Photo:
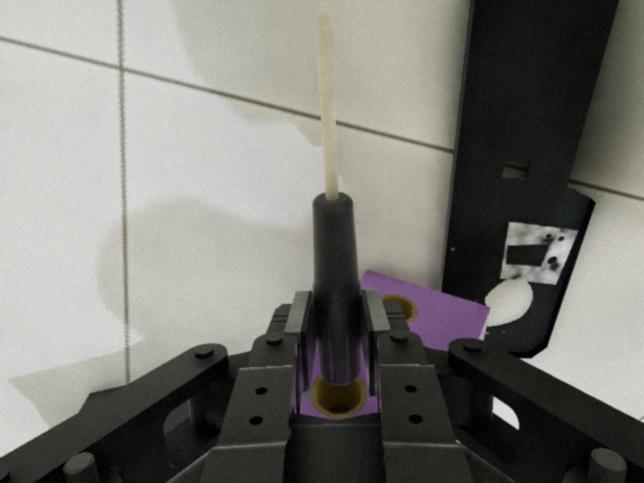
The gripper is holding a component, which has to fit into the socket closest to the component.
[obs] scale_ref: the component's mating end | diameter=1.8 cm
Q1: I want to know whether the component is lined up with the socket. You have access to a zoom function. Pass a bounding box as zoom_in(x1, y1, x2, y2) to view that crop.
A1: zoom_in(240, 230, 450, 440)
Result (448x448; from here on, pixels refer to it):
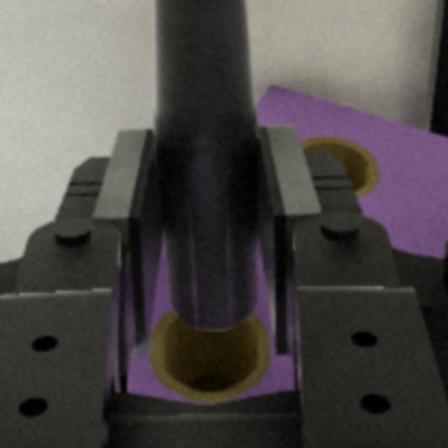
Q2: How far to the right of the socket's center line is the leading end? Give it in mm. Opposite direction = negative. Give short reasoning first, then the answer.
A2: Leading end at (214, 302), socket at (210, 347)
Gap along the axis ≈ 13.8 mm
Pushed straight in, it lands at (216, 347)
Its miss has a component of 6.2 px to the right
Scale that way ≈ 4.82 px/mm
Offset = 6.2 / 4.82 = 1.3 mm
Answer: +1.3
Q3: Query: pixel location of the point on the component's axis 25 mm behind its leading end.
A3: (209, 210)
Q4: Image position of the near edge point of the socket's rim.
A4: (211, 392)
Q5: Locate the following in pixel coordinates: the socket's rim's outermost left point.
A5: (160, 349)
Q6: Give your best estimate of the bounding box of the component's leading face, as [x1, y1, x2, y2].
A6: [173, 271, 255, 336]
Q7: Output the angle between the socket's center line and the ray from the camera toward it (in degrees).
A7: 37
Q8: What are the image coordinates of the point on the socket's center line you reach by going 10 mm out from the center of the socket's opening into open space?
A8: (208, 315)
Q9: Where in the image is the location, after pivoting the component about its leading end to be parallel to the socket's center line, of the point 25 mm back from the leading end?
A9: (210, 210)
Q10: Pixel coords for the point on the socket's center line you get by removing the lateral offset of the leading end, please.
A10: (207, 303)
